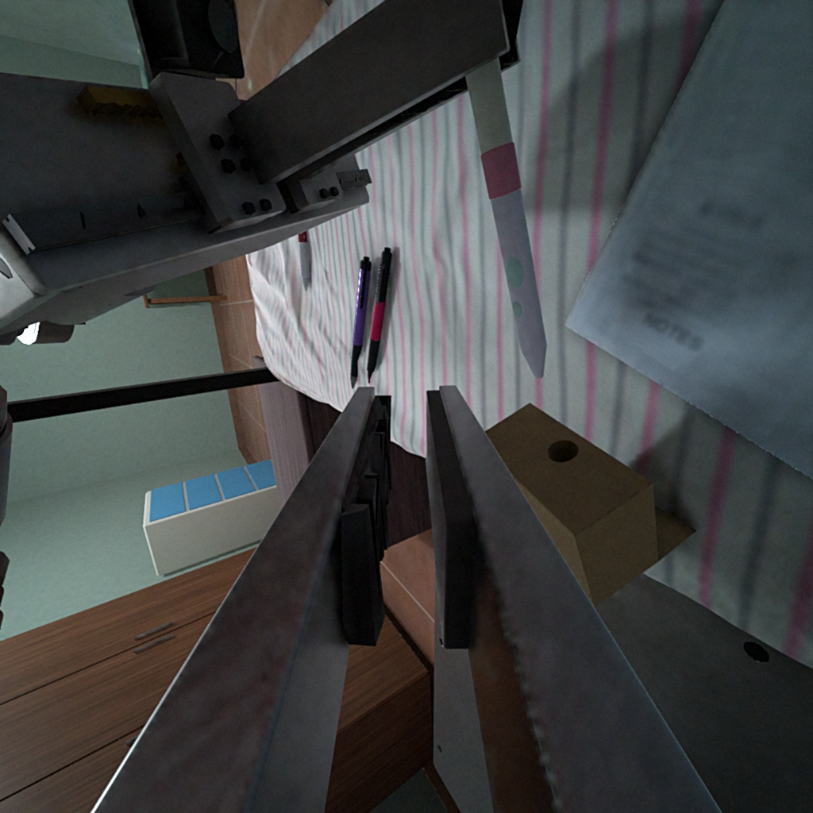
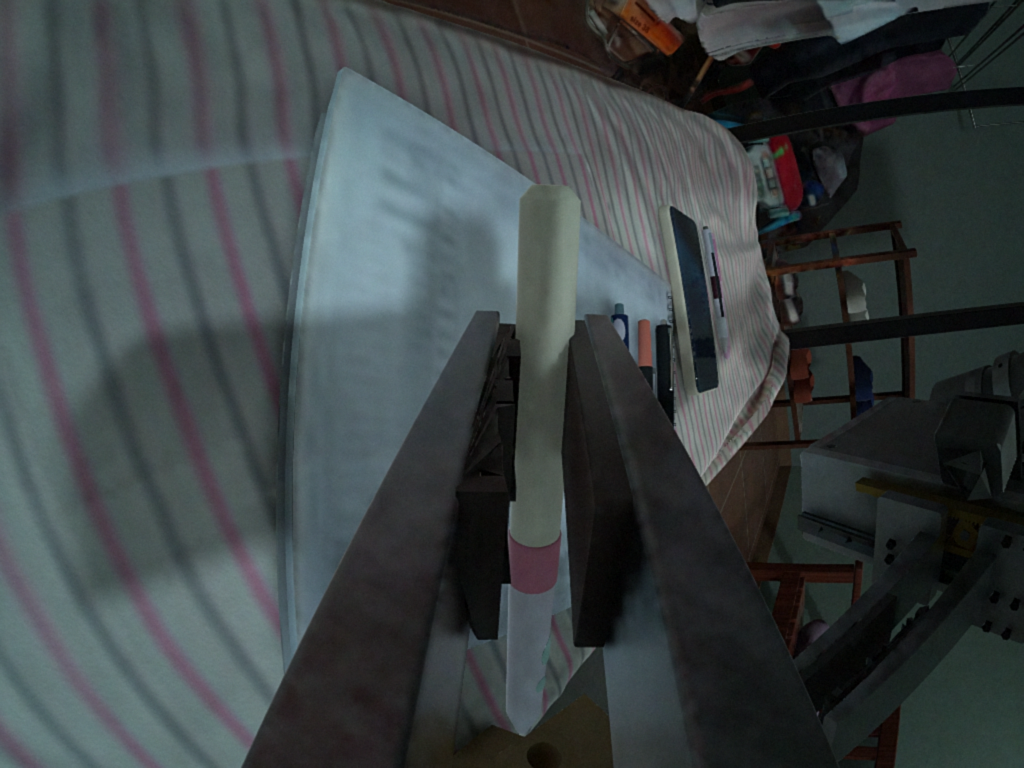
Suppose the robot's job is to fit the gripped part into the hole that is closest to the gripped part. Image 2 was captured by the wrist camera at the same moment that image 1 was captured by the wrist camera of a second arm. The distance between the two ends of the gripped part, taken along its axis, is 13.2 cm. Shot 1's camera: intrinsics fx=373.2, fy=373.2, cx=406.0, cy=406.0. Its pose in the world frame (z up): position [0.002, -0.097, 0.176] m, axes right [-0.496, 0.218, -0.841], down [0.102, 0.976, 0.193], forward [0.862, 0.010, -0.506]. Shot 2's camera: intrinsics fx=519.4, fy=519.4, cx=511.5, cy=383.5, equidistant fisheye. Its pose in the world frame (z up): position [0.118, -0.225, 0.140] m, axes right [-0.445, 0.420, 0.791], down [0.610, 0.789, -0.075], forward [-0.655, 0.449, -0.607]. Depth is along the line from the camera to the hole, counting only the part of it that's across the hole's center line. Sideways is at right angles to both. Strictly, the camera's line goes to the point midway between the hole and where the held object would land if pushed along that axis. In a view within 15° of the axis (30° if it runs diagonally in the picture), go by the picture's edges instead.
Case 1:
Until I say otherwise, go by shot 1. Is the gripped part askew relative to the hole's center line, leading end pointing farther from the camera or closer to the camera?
Closer

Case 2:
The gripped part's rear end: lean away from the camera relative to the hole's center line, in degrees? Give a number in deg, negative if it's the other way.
9

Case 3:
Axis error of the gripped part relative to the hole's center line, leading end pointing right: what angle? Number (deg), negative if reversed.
-4

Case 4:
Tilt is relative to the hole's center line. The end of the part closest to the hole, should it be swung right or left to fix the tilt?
It should be swung right.

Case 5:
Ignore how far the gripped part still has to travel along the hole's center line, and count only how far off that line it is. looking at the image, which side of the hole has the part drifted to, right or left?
left

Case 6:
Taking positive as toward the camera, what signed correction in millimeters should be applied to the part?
+13.0 mm

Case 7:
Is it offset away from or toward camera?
Away
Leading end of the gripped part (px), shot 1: (539, 376)
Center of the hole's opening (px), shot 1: (562, 451)
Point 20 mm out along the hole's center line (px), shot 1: (552, 412)
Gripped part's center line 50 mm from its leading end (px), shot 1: (513, 236)
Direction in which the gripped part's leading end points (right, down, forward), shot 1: [0.32, 0.84, 0.44]
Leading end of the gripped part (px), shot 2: (521, 729)
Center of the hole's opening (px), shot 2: (544, 757)
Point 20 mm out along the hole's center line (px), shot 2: (559, 731)
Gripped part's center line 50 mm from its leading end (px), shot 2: (529, 617)
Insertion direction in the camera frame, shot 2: [-0.18, 0.89, 0.42]
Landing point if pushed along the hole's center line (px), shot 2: (505, 764)
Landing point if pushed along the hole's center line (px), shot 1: (553, 428)

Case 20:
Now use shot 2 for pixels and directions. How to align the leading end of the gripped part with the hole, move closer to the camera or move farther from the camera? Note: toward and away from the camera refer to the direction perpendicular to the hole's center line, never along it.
Farther

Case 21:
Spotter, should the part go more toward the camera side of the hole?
No
